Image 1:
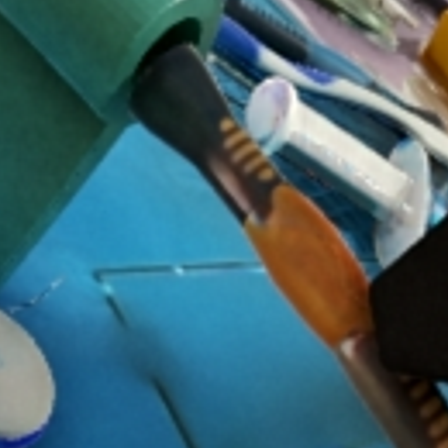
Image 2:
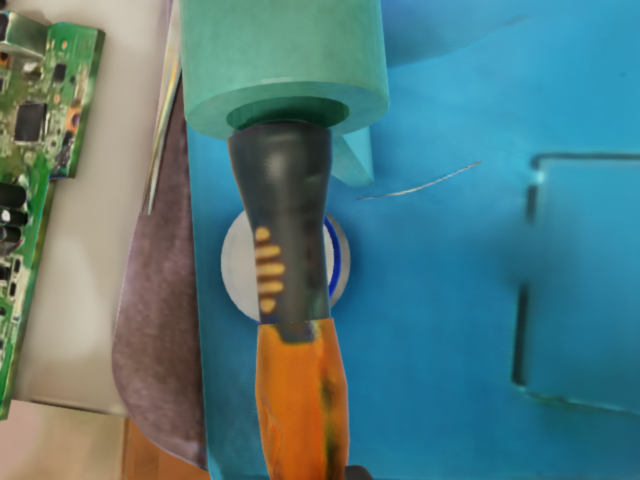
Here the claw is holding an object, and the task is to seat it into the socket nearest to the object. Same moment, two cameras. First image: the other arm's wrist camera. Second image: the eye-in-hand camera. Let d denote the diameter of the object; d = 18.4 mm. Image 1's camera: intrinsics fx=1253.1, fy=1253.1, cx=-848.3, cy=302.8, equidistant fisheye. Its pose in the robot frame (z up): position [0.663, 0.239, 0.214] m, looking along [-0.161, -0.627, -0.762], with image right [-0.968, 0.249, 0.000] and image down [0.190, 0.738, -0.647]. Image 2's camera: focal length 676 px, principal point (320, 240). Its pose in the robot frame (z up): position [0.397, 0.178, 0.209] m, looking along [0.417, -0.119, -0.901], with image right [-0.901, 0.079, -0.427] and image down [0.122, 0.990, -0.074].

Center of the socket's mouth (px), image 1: (165, 60)
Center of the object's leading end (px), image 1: (155, 73)
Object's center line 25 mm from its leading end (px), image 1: (238, 171)
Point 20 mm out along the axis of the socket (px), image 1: (234, 135)
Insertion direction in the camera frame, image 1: [-0.25, -0.74, 0.63]
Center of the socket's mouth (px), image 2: (288, 117)
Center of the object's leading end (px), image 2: (279, 127)
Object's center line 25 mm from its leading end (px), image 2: (291, 271)
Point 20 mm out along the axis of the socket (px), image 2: (297, 234)
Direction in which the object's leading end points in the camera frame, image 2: [-0.09, -0.99, 0.09]
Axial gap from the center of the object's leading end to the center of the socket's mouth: 0.7 mm
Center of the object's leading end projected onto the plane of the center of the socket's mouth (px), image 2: (278, 123)
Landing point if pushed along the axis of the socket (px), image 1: (152, 70)
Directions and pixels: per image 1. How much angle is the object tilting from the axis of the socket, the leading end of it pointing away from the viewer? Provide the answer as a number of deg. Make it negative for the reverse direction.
-1
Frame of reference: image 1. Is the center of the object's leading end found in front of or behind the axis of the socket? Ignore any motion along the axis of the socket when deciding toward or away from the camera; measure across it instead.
In front
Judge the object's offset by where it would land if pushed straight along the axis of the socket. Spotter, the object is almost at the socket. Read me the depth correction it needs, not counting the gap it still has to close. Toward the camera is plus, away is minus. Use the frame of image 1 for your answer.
-1.8 mm
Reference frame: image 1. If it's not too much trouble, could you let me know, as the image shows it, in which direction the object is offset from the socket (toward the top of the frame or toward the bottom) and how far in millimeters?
Toward the bottom of the frame, 3.2 mm
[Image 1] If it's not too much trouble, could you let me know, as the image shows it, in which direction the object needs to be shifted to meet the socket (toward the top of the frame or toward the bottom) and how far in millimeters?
Toward the top of the frame, 3.2 mm
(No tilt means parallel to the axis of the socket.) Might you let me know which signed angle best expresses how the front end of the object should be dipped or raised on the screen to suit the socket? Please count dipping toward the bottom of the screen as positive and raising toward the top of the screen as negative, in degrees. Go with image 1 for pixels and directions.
+2°
